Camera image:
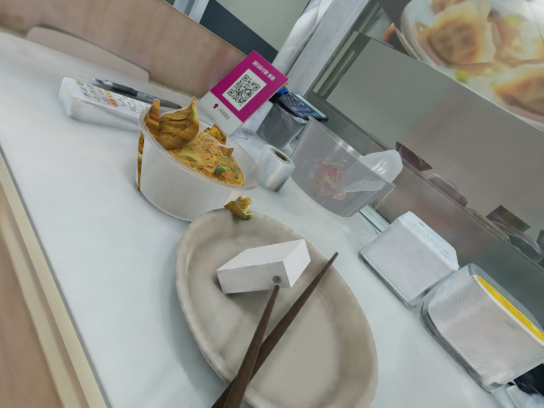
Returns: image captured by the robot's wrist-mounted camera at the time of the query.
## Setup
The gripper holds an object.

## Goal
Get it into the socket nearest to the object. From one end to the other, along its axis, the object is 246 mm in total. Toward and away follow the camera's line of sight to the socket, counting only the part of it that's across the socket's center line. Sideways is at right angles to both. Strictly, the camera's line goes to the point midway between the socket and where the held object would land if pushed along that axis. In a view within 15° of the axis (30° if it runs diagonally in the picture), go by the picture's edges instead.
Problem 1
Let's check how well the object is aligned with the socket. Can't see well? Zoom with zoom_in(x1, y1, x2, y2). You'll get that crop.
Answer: zoom_in(210, 230, 310, 330)
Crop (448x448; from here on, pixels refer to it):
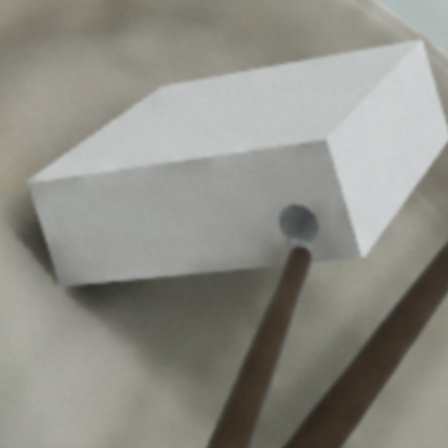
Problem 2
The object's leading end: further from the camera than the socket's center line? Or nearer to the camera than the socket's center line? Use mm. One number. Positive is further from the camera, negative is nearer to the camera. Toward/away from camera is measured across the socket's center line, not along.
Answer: 2.4
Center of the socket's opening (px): x=298, y=224
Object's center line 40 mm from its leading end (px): x=243, y=409
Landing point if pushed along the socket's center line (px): x=306, y=248
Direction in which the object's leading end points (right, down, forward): [0.21, -0.20, 0.96]
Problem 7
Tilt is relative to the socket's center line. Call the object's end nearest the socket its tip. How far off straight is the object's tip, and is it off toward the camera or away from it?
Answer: 7°, away from the camera
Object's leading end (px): x=302, y=253
